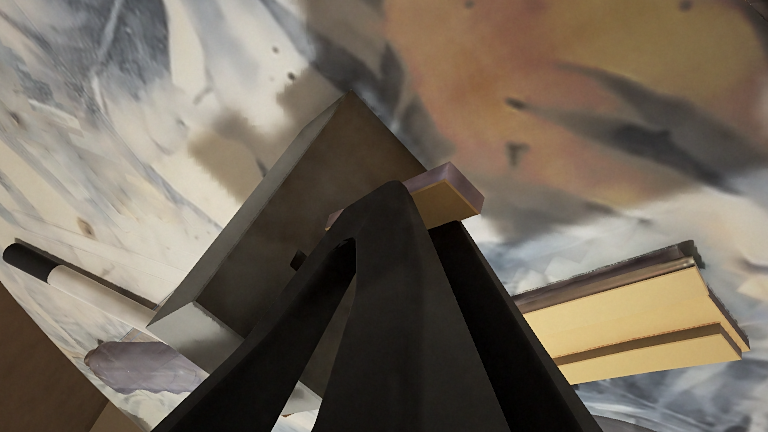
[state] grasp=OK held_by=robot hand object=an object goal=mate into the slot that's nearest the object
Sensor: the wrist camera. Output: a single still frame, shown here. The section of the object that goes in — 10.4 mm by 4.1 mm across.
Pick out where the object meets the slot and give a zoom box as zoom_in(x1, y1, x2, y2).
zoom_in(280, 140, 510, 370)
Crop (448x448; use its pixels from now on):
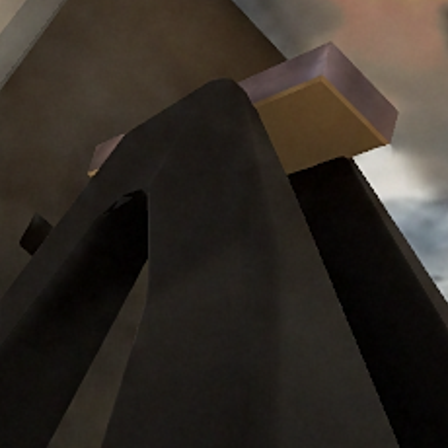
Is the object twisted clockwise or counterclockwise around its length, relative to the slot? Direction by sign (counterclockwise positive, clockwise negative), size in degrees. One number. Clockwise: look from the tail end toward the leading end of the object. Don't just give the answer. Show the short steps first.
Across its leading end, its midline runs from (84, 162) to (148, 213)
Matched to the slot, that would run from (86, 157) to (146, 218)
So it's rolled about 8° counterclockwise
Final answer: 8
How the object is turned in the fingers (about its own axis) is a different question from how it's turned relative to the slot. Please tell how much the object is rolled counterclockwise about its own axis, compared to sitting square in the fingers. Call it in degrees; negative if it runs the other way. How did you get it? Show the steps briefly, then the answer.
Across its leading end, its midline runs from (84, 162) to (148, 213)
Square in the fingers, that would run from (84, 162) to (148, 213)
So it's rolled about 0°
Final answer: 0
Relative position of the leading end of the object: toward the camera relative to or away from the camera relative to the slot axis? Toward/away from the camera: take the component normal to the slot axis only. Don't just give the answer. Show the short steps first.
Leading end at (117, 188), slot at (63, 259)
Gap along the axis ≈ 3.9 mm
Pushed straight in, it lands at (96, 199)
Its miss has a component of 56.1 px away from the camera
Scale that way ≈ 6.96 px/mm
Offset = 56.1 / 6.96 = 8.1 mm
Final answer: away
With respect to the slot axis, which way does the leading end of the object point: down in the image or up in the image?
up
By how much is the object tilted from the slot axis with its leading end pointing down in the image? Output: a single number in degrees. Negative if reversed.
-5
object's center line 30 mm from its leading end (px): (327, 112)
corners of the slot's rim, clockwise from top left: (35, 211), (107, 274), (90, 306), (16, 242)
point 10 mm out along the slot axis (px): (119, 232)
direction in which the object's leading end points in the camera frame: [-0.70, 0.26, 0.66]
